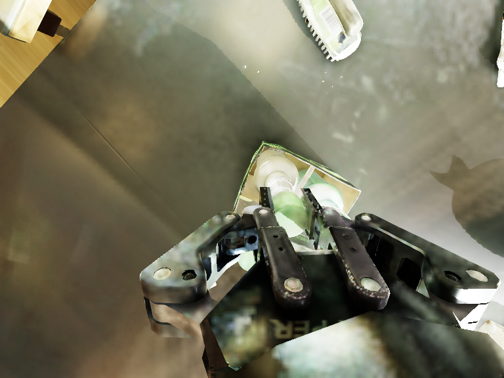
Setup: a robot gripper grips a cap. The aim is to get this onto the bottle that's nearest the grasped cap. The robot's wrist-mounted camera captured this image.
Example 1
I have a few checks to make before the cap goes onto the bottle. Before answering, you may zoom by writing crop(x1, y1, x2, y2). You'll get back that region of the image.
crop(250, 150, 350, 250)
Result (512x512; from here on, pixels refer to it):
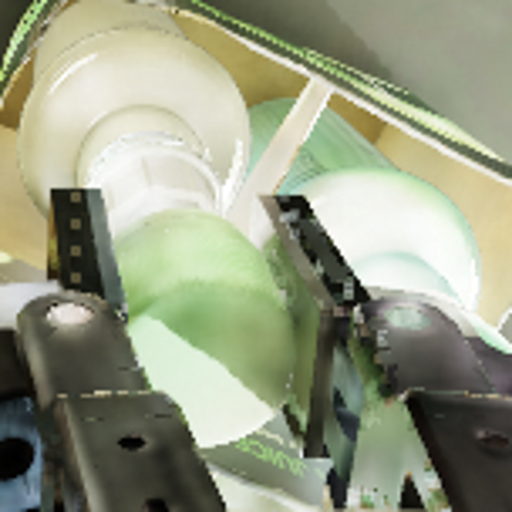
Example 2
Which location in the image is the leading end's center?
[177, 286]
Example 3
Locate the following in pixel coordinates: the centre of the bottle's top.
[164, 247]
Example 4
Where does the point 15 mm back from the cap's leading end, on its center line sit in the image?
[194, 338]
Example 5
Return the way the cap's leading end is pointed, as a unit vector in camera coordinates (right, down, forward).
[-0.02, -0.39, 0.92]
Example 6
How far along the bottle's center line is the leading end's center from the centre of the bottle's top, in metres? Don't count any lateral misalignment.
0.0131 m
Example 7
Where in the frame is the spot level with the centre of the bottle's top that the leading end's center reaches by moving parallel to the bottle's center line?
[168, 256]
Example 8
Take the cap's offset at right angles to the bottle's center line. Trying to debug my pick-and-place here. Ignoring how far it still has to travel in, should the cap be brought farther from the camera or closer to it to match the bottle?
Closer
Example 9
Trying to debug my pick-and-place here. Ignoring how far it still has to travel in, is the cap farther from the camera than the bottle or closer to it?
Farther
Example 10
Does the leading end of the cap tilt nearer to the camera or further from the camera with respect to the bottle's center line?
nearer
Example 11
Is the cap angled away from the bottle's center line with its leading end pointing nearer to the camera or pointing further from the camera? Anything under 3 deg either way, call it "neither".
nearer
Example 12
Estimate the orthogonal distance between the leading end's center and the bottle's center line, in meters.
0.0015 m
